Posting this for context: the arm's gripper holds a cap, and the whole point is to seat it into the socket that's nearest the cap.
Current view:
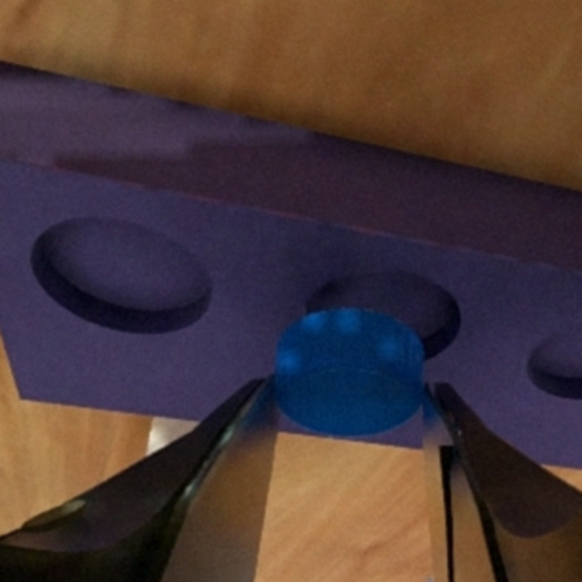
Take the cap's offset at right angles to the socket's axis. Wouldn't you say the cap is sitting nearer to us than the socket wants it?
Yes

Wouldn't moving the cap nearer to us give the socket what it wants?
No

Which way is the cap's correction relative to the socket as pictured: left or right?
Right
